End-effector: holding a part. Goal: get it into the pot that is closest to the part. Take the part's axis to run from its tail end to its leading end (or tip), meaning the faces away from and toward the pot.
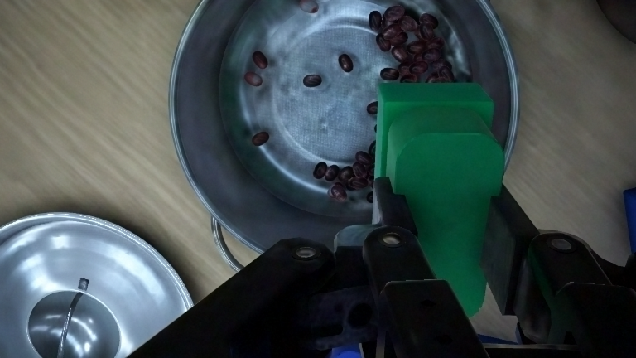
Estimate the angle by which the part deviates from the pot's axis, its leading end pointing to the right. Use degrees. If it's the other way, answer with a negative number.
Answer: -3
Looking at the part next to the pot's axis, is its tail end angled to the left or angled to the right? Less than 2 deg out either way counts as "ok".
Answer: right
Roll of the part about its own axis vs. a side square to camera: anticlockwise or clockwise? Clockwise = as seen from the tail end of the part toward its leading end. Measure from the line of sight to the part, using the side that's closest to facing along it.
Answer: clockwise
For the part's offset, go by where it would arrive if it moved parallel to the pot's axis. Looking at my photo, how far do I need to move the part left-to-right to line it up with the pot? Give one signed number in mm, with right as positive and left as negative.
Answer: -27.2 mm
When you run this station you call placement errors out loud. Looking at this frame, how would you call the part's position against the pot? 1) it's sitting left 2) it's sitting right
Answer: 2
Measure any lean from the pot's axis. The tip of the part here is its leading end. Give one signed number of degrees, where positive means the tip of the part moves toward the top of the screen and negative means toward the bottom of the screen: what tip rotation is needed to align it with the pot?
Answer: -12
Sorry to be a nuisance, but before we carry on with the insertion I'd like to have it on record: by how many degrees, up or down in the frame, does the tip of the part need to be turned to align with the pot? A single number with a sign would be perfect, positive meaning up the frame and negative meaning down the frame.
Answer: -12°
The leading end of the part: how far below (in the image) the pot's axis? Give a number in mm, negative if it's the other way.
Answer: 18.6
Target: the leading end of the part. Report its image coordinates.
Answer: [421, 174]
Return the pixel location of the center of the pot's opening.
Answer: [341, 113]
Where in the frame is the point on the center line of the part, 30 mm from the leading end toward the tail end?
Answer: [437, 219]
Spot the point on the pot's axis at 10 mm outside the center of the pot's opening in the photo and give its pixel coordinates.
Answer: [340, 118]
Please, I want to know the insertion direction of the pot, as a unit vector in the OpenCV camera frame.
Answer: [0.06, -0.25, 0.97]
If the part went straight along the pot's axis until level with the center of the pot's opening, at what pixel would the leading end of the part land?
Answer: [418, 167]
